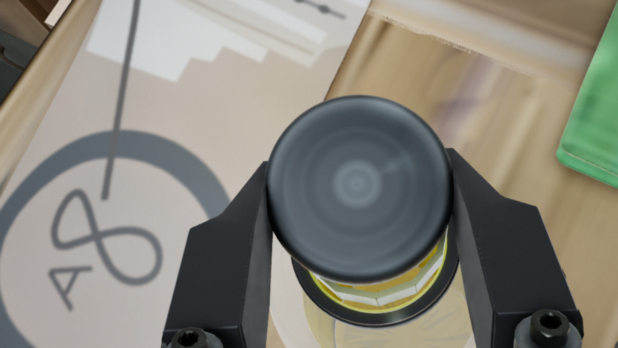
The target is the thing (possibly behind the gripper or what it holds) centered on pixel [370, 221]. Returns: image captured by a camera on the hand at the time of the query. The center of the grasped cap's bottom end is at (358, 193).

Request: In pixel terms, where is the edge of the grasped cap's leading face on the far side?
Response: (333, 108)
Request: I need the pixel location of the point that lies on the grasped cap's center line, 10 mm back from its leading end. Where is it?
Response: (357, 186)
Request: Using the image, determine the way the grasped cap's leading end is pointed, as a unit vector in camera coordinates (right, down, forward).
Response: [0.09, 0.17, 0.98]
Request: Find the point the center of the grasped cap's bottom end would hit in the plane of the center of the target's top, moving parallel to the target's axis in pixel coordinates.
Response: (361, 200)
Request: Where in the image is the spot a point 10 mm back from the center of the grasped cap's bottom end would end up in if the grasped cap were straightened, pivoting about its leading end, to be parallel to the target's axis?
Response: (354, 178)
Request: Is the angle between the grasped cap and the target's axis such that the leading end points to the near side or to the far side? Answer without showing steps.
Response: Far side
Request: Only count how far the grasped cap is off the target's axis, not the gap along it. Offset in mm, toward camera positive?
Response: -5 mm
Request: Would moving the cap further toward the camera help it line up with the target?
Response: Yes
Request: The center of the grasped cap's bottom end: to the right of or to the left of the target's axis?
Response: Left
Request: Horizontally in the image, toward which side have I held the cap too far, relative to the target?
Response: The left.
